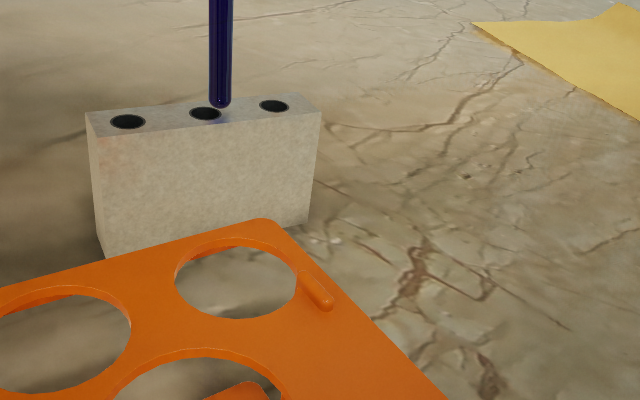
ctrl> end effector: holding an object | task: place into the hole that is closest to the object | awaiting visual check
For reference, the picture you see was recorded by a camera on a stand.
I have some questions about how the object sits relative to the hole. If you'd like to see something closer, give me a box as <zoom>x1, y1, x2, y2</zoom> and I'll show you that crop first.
<zoom>140, 0, 260, 120</zoom>
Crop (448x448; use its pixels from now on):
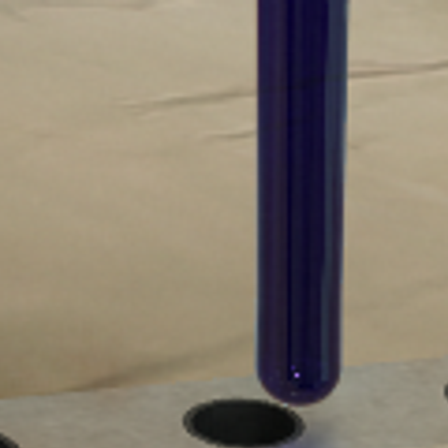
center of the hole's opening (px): (244, 423)
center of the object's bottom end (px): (298, 403)
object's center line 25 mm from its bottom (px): (302, 67)
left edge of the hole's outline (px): (190, 420)
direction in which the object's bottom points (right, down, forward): [-0.10, 0.83, 0.55]
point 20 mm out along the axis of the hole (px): (249, 157)
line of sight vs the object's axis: 64.7 degrees
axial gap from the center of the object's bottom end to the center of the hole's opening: 0.9 mm
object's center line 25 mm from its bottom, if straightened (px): (309, 66)
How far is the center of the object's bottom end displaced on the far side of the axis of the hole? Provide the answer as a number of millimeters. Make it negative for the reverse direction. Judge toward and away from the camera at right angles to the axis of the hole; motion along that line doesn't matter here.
2.0
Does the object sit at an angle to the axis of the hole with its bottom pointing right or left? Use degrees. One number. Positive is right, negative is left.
1.1
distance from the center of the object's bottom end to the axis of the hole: 4.4 mm
